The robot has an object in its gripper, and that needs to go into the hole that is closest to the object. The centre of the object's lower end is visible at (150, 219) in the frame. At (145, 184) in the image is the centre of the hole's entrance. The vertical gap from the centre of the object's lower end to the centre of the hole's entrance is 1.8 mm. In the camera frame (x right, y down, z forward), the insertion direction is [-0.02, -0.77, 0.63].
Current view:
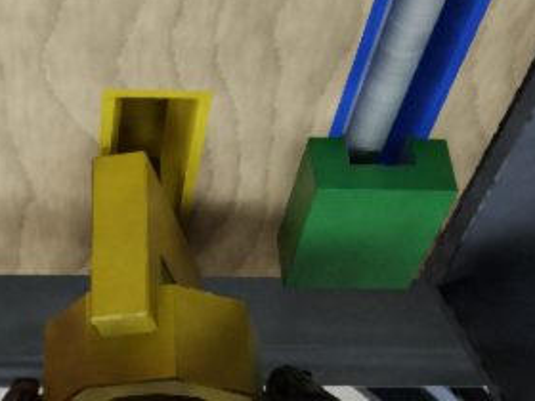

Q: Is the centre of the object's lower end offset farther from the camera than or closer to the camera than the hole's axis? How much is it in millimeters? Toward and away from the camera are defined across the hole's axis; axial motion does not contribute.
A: Farther, 6.0 mm

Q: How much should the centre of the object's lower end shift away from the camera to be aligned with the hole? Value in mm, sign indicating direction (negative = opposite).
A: -6.0

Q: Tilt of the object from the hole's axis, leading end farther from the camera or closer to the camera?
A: Closer

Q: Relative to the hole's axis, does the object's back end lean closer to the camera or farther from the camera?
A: Farther

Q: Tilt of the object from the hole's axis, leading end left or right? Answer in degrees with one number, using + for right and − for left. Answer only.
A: 1

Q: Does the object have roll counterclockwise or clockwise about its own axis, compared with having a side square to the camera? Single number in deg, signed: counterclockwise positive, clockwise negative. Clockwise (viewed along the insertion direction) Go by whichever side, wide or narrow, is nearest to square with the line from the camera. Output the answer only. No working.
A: 13

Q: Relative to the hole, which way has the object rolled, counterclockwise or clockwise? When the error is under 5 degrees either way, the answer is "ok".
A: Counterclockwise

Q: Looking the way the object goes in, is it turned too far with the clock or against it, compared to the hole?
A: Against it

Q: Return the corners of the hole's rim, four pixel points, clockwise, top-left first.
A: (118, 99), (196, 100), (168, 255), (103, 254)

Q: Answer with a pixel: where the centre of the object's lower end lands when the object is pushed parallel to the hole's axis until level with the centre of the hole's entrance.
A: (150, 207)

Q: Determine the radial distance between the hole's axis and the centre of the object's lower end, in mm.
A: 6.0 mm
